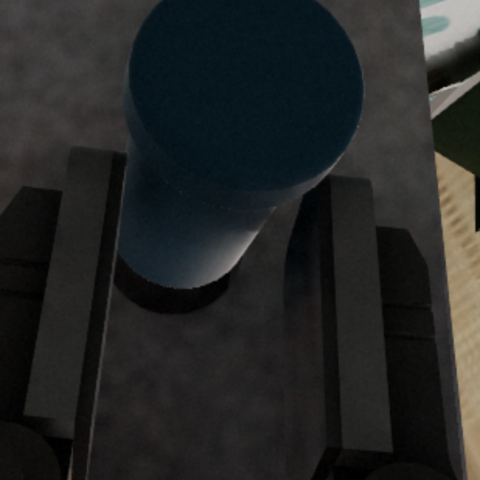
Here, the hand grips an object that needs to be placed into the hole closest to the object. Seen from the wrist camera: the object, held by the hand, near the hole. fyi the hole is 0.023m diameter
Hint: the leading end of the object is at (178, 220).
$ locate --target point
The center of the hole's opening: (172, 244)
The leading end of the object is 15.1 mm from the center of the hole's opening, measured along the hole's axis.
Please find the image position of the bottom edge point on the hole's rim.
(172, 314)

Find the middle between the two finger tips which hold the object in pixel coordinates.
(208, 249)

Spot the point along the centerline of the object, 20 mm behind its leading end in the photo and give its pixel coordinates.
(203, 169)

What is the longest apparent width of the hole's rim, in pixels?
142

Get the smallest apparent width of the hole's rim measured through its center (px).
137

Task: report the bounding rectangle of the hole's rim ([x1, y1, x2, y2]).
[101, 176, 242, 314]

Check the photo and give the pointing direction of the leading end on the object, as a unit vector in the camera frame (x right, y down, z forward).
[-0.17, 0.35, 0.92]

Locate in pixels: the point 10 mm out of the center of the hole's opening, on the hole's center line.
(176, 230)

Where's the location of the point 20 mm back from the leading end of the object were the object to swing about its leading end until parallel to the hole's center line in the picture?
(188, 184)

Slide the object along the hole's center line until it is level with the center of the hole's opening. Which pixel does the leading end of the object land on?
(172, 242)

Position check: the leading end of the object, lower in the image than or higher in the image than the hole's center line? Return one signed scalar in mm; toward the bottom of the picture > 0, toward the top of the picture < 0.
-0.3

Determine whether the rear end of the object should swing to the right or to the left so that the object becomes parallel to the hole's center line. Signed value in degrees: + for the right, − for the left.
-6

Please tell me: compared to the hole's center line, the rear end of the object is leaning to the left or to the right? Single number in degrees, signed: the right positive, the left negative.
6

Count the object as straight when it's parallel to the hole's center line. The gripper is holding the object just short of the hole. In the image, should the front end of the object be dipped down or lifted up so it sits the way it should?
up

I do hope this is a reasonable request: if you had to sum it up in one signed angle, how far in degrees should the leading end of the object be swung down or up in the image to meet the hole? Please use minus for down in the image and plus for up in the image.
+6°

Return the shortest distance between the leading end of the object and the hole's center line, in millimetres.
0.3
